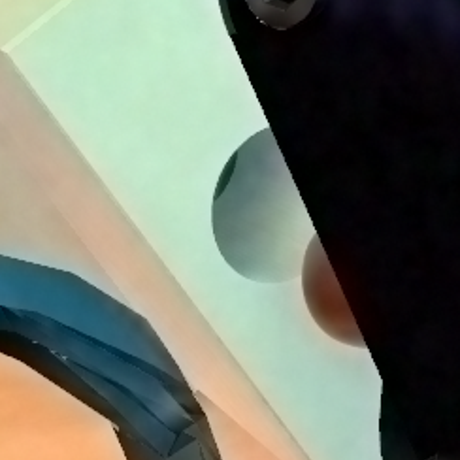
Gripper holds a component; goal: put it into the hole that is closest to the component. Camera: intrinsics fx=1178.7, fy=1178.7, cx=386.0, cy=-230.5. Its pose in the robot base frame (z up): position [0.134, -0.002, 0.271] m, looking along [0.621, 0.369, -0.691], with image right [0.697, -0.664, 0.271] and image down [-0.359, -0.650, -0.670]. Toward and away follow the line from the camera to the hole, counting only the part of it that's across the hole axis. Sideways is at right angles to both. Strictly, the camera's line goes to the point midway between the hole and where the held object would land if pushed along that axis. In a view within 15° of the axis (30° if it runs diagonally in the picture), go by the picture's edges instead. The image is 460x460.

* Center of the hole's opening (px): (282, 202)
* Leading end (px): (337, 279)
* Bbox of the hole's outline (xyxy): [211, 123, 347, 283]
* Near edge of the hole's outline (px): (221, 171)
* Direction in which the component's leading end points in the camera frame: [-0.73, 0.36, 0.59]
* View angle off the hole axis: 31°
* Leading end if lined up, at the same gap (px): (324, 222)
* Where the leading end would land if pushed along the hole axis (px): (293, 256)
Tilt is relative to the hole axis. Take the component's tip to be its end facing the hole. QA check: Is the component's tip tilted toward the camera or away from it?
The tip is tilted 6° toward the camera.
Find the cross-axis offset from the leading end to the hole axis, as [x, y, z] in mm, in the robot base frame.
[1.6, 6.5, 5.3]
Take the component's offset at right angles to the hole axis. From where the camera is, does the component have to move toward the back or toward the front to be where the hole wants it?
front
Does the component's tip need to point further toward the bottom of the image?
No
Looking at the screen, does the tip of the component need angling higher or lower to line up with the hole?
Higher
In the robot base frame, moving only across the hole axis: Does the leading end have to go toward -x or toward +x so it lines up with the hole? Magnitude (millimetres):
+x, 2 mm
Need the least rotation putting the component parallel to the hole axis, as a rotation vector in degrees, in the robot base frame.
[9, -18, -13]
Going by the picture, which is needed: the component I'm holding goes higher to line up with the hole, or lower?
higher
